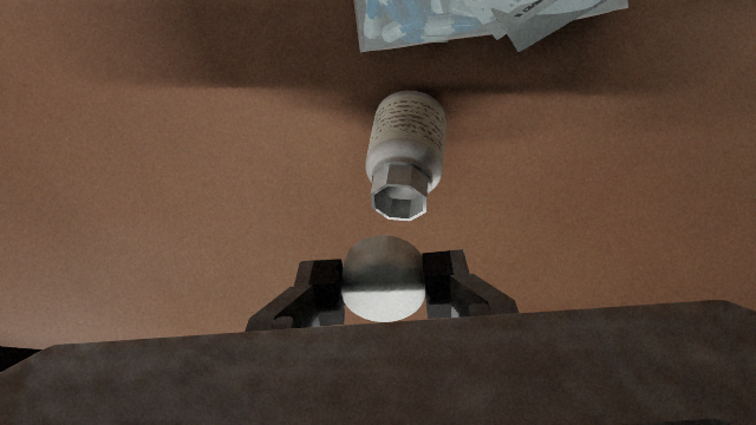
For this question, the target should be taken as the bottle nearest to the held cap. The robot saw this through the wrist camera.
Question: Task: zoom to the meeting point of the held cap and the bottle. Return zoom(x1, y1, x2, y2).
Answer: zoom(300, 120, 500, 320)
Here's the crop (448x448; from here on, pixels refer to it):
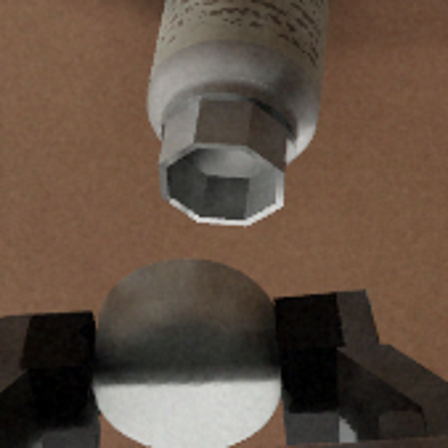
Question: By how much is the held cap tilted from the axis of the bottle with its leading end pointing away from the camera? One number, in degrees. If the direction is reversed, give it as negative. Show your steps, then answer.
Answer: If it were straight, the held cap would be seen about 57° from end-on
It's seen about 42° from end-on
Its rear end leans 57 - 42 = 15° towards the camera, so its leading end points away from the camera
=> 15
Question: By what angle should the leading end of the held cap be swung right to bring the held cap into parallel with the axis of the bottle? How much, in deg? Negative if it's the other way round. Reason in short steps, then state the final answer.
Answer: Leading end at [188, 328]
10 mm back along its center line: [186, 370]
If it were straight, that would be at [180, 381]
The difference has a component of 5.0 px right
At about 6.37 px/mm, that's 5.0 / 6.37 = 0.8 mm
Its rear end leans asin(0.8 / 10) = 5° that way, so its leading end points left
=> 5
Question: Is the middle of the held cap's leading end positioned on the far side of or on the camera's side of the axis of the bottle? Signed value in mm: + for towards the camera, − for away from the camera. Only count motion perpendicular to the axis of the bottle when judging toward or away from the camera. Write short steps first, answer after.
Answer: Leading end at [188, 328], bottle at [221, 185]
Gap along the axis ≈ 33.1 mm
Pushed straight on, it lands at [211, 174]
Its miss has a component of 10.0 px towards the camera
Scale that way ≈ 3.54 px/mm
Offset = 10.0 / 3.54 = 2.8 mm
=> 2.8
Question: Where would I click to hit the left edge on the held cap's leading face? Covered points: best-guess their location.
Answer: [98, 319]
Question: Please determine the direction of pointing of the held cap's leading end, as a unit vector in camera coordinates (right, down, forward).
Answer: [0.03, -0.59, 0.81]
